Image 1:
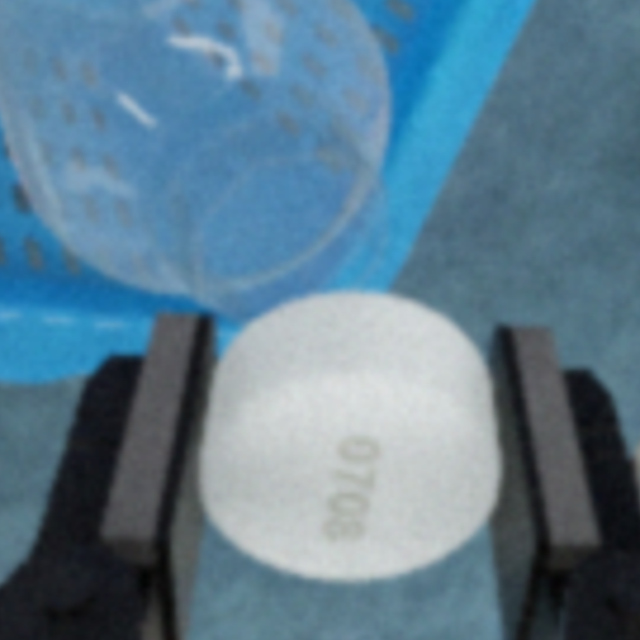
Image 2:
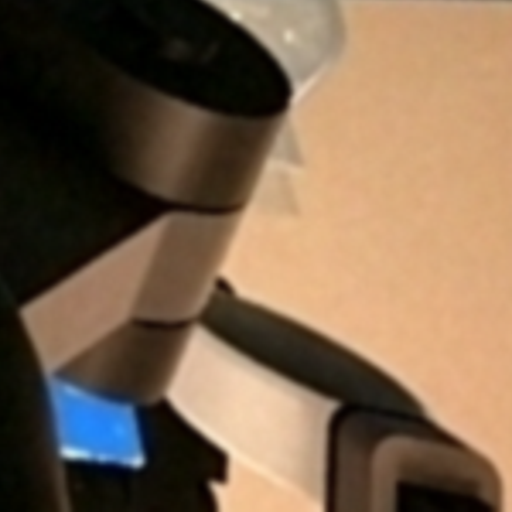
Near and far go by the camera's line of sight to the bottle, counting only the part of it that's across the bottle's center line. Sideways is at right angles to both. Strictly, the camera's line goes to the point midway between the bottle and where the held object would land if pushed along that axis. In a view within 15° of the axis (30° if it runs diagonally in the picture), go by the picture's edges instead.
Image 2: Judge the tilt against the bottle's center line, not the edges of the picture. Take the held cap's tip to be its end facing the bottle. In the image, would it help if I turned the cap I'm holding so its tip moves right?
No

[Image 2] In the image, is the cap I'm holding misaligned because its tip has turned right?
Yes

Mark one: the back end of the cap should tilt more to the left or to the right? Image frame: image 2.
right

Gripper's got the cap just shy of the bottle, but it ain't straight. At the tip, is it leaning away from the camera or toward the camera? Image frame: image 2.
Toward

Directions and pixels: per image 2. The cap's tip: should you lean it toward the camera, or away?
away

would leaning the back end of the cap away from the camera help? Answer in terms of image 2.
no

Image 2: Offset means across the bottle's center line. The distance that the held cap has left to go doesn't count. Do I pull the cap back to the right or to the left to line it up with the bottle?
left

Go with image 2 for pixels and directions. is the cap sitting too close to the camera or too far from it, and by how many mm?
too far from the camera, 7 mm

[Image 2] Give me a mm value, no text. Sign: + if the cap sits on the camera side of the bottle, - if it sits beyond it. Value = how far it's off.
-7
